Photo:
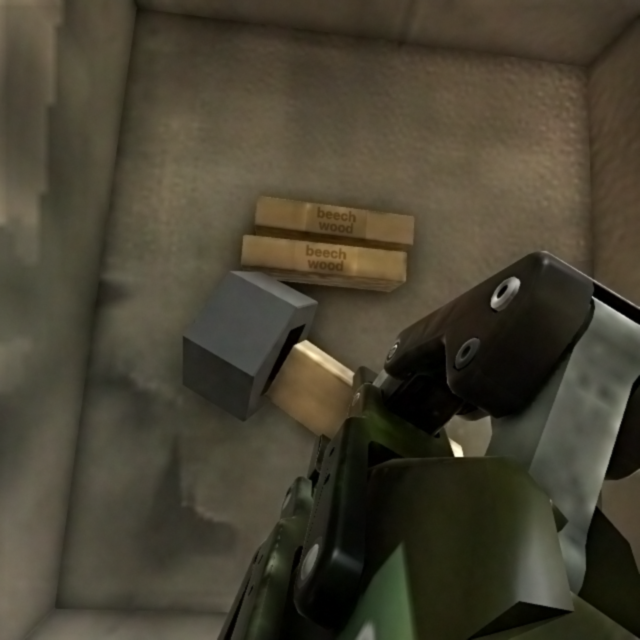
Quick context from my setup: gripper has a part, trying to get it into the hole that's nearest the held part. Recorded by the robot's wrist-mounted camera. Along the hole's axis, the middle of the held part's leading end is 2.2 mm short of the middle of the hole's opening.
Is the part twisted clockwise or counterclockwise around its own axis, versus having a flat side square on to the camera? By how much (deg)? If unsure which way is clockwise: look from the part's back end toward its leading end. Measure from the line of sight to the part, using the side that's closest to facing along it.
counterclockwise, 21 degrees

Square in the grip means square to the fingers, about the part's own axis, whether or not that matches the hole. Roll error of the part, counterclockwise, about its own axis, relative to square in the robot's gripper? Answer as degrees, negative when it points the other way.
2

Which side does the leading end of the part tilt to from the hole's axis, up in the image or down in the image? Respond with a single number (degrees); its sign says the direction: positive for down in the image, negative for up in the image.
-4

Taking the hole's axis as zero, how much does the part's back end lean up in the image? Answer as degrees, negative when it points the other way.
-4

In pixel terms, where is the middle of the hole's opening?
[283, 359]

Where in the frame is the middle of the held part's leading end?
[285, 366]

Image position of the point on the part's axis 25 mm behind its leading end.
[336, 401]

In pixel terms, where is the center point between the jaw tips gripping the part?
[359, 412]

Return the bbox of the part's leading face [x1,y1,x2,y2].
[263, 339, 305, 396]

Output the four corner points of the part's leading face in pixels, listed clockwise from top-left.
[293, 344], [305, 339], [277, 387], [263, 396]

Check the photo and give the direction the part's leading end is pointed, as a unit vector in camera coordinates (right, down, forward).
[-0.83, -0.53, 0.18]

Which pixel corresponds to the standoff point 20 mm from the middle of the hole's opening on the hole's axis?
[326, 383]

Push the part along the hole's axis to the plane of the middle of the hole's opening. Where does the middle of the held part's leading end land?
[280, 364]
